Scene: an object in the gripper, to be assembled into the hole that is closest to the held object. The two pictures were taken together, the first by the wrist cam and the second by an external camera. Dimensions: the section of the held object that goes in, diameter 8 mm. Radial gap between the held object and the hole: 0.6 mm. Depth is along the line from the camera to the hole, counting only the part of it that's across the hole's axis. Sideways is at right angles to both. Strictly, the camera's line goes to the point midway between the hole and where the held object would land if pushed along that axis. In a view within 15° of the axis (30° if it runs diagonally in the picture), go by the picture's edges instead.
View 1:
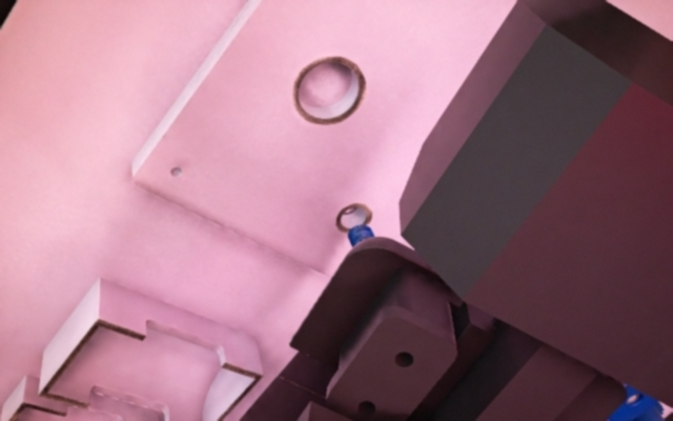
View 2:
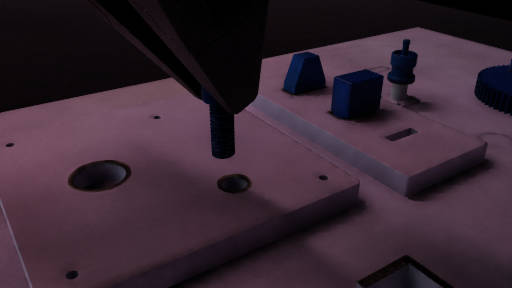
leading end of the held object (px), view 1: [359, 233]
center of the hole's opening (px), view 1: [354, 218]
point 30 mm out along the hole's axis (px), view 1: [380, 275]
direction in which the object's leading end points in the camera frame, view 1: [-0.24, -0.57, 0.78]
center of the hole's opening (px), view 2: [234, 183]
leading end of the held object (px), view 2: [223, 153]
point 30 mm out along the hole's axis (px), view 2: [233, 105]
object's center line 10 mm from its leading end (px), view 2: [222, 126]
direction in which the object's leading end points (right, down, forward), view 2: [0.00, 0.88, 0.47]
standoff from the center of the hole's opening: 12.5 mm
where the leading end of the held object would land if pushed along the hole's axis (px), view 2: [224, 184]
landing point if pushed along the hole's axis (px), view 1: [349, 211]
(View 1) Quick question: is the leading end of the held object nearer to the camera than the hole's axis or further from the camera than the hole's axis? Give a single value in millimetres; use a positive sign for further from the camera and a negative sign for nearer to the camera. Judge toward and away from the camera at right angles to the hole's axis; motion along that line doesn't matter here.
-3.7
